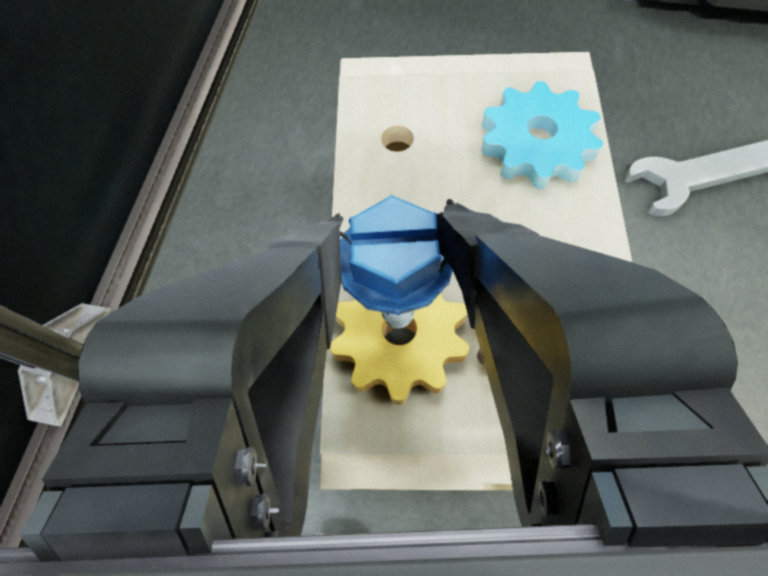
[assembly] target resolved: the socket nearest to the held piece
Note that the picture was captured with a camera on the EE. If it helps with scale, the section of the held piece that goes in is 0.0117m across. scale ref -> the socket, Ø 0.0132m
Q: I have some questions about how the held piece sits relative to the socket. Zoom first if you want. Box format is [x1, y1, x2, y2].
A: [330, 250, 460, 380]
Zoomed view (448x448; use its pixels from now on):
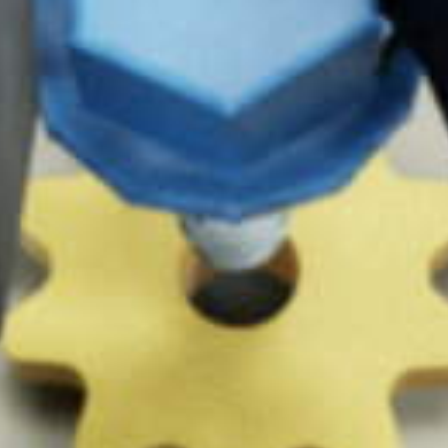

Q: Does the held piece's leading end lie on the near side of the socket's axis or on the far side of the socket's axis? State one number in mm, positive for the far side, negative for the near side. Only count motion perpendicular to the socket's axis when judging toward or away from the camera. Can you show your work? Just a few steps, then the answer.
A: Leading end at (237, 225), socket at (238, 269)
Gap along the axis ≈ 9.6 mm
Pushed straight in, it lands at (238, 254)
Its miss has a component of 15.0 px to the far side
Scale that way ≈ 8.58 px/mm
Offset = 15.0 / 8.58 = 1.7 mm
Final answer: 1.7
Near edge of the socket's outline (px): (241, 327)
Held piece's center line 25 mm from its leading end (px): (233, 130)
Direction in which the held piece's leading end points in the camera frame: [0.04, 0.40, 0.92]
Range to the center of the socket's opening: 19.7 cm
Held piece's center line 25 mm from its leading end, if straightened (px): (234, 133)
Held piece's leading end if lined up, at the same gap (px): (237, 240)
